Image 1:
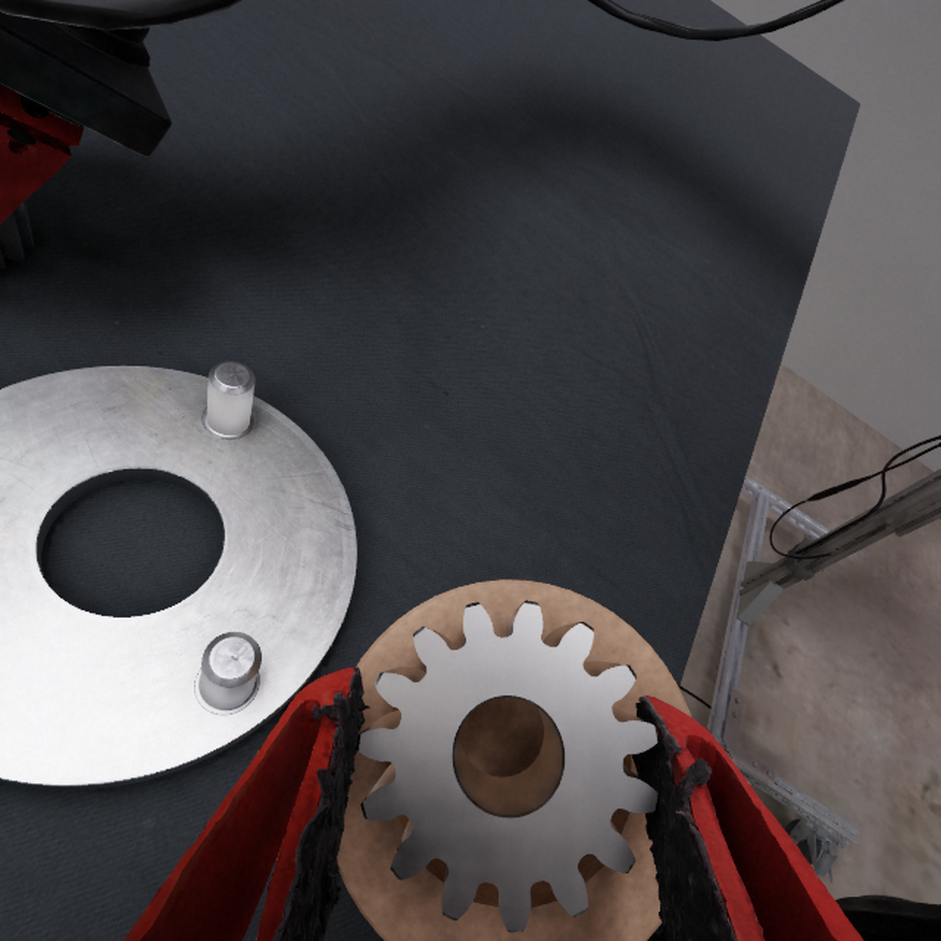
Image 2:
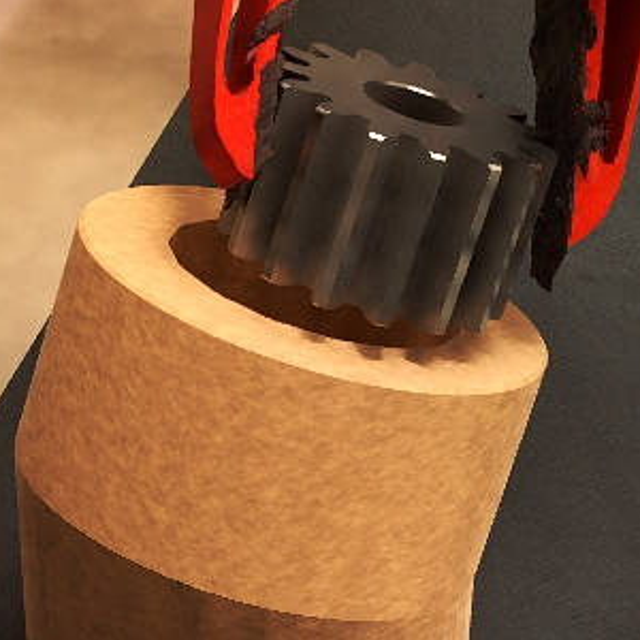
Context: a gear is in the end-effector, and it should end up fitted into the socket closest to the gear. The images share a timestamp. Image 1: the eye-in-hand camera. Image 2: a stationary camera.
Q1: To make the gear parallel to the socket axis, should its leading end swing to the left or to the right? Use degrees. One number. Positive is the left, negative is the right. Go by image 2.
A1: -1
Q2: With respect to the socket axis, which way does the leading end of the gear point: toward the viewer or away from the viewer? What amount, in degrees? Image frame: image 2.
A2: 1 degree away
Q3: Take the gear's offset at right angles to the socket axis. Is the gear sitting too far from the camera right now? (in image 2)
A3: No
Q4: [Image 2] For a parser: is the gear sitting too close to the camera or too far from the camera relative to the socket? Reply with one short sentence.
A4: It is too close to the camera.
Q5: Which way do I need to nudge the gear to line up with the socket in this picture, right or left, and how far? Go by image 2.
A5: Left, 5.4 mm
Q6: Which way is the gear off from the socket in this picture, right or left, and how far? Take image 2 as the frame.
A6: Right, 5.4 mm
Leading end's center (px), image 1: (501,730)
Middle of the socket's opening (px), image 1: (512,773)
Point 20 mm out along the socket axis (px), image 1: (520,803)
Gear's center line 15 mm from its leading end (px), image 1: (505,743)
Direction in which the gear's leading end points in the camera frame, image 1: [0.01, 0.27, 0.96]
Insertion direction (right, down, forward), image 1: [0.01, 0.25, 0.97]
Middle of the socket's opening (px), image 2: (315,282)
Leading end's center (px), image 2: (359,268)
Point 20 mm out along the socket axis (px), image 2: (356,154)
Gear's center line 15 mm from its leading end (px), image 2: (392,172)
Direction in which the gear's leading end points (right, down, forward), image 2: [-0.30, 0.89, 0.34]
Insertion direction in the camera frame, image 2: [-0.29, 0.90, 0.32]
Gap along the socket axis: 6.1 mm
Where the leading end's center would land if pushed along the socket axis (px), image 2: (347,307)
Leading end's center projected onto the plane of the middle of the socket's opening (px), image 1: (500,725)
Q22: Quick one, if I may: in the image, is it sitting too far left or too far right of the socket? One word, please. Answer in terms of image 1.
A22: left
